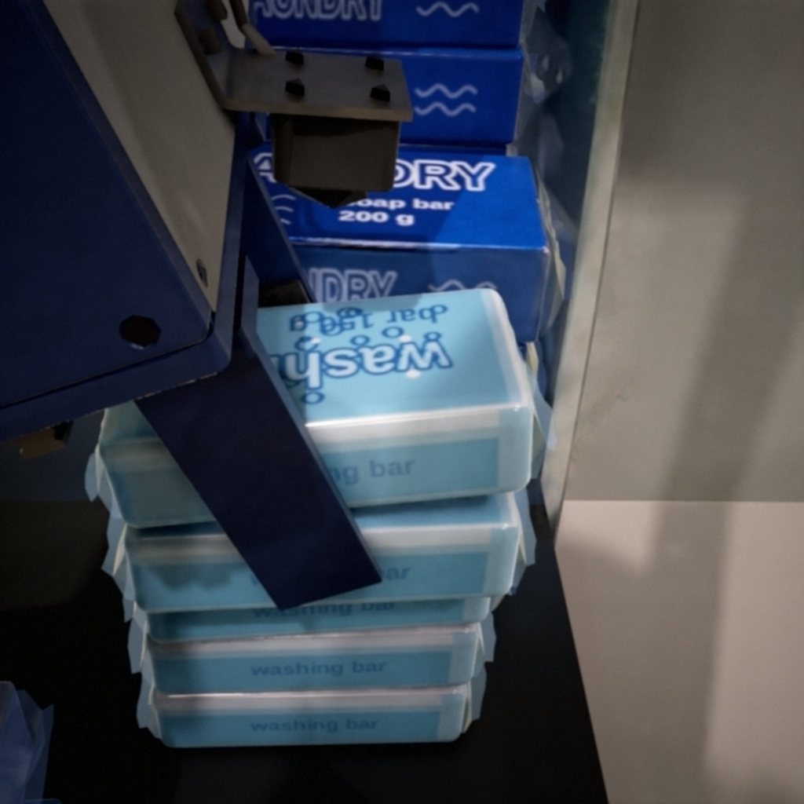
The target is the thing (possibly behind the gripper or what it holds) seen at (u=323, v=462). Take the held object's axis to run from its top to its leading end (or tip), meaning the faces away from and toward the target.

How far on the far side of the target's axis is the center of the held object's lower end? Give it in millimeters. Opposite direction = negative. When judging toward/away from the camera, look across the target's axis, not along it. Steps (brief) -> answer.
Leading end at (326, 445), target at (323, 462)
Gap along the axis ≈ 6.1 mm
Pushed straight on, it lands at (326, 463)
Its miss has a component of 1.0 px toward the camera
Scale that way ≈ 2.59 px/mm
Offset = 1.0 / 2.59 = 0.4 mm
Answer: -0.4
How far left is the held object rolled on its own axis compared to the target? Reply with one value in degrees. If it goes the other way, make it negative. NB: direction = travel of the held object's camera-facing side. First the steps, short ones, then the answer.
Across its leading end, its midline runs from (139, 463) to (510, 428)
Matched to the target, that would run from (139, 464) to (509, 426)
So it's rolled about 1° left
Answer: 1
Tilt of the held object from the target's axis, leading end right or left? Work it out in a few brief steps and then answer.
Leading end at (326, 445)
20 mm back along its center line: (317, 384)
If it were straight, that would be at (325, 383)
The difference has a component of 8.0 px left
At about 4.15 px/mm, that's 8.0 / 4.15 = 1.9 mm
Its top leans asin(1.9 / 20) = 5° that way, so its leading end points right
Answer: right
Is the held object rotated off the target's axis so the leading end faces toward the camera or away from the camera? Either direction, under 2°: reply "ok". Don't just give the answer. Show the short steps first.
If it were straight, the held object would be seen about 49° from end-on
It's seen about 49° from end-on
Its top leans 49 - 49 = 0°
Answer: ok
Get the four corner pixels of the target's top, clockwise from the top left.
(147, 409), (487, 400), (519, 522), (126, 537)
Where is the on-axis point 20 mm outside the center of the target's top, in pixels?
(323, 401)
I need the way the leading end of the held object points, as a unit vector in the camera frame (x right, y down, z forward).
[0.05, 0.77, 0.63]
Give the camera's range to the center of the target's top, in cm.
25.7 cm
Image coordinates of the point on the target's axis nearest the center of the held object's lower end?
(323, 444)
